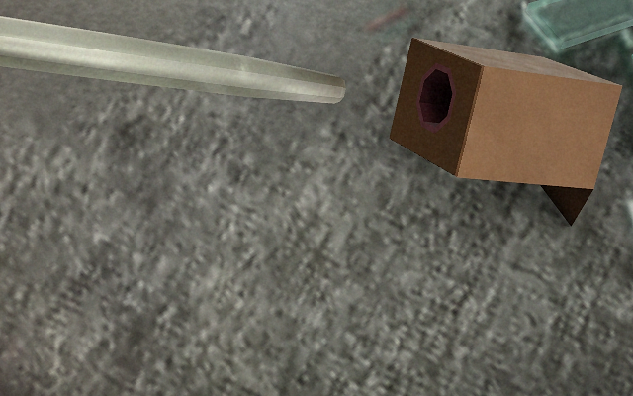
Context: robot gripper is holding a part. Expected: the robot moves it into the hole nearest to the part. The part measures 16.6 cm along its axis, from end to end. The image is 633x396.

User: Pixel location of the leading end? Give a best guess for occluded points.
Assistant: (340, 90)
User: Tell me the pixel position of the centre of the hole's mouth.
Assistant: (435, 98)
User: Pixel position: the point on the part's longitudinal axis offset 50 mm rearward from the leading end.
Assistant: (160, 63)
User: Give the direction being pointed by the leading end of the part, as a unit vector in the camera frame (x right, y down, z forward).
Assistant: [0.88, 0.08, 0.47]
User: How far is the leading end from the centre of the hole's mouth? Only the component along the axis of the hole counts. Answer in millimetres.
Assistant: 28.1 mm
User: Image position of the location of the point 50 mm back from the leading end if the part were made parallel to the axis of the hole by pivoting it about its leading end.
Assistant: (159, 68)
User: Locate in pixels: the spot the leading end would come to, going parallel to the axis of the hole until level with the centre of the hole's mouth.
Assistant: (430, 101)
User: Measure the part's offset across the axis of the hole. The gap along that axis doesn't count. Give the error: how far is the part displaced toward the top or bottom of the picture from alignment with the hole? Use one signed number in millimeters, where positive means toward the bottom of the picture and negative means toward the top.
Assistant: +1.0 mm
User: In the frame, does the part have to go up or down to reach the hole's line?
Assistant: It has to go up in the frame.
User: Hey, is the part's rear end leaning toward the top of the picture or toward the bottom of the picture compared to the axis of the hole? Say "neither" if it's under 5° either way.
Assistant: neither
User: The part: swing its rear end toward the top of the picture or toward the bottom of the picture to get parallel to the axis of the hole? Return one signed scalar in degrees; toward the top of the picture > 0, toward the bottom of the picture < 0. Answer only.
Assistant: -1
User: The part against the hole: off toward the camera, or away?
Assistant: away
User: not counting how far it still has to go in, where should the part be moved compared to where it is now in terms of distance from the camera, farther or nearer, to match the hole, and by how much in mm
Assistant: nearer, 2.5 mm
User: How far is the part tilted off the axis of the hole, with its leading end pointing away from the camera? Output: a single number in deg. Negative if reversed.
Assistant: 0
